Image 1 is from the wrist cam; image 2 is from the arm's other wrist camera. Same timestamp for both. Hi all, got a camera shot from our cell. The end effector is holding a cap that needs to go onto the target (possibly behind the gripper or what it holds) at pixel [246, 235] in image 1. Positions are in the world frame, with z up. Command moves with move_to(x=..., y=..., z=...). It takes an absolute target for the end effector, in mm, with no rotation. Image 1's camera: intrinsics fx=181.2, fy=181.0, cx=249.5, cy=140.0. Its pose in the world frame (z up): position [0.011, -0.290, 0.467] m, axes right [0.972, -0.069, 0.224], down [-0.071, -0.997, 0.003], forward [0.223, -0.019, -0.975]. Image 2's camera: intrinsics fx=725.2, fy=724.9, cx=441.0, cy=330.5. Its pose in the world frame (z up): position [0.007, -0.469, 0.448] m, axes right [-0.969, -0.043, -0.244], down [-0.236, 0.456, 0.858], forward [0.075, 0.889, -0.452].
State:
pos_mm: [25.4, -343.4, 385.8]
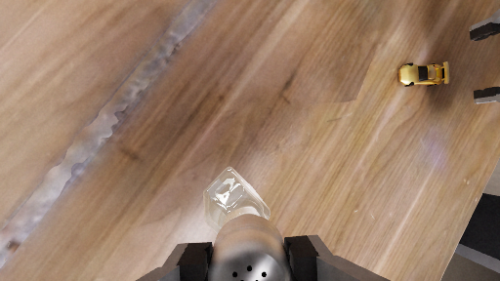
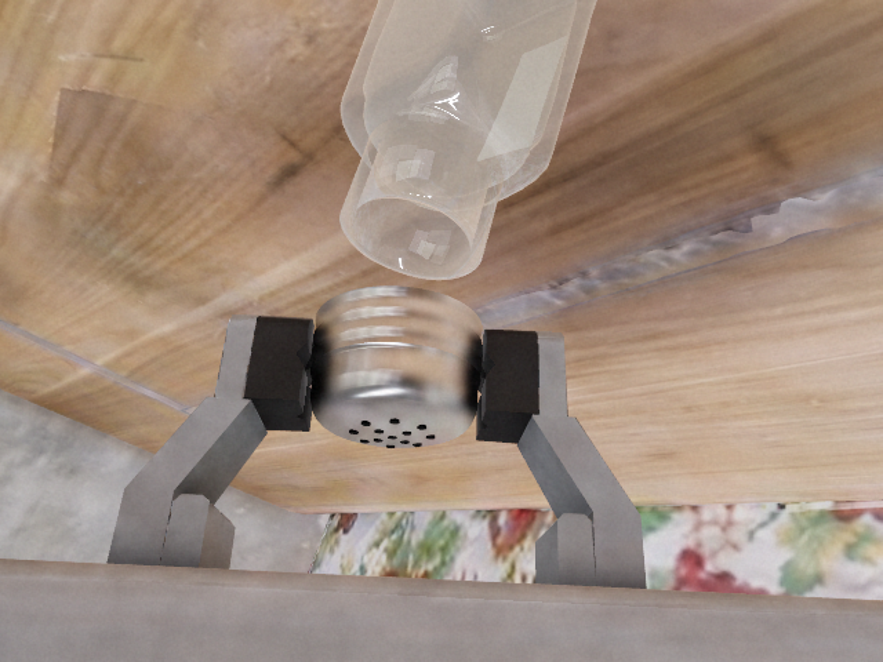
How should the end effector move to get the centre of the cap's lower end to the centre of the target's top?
move_to(x=28.1, y=-347.2, z=367.2)
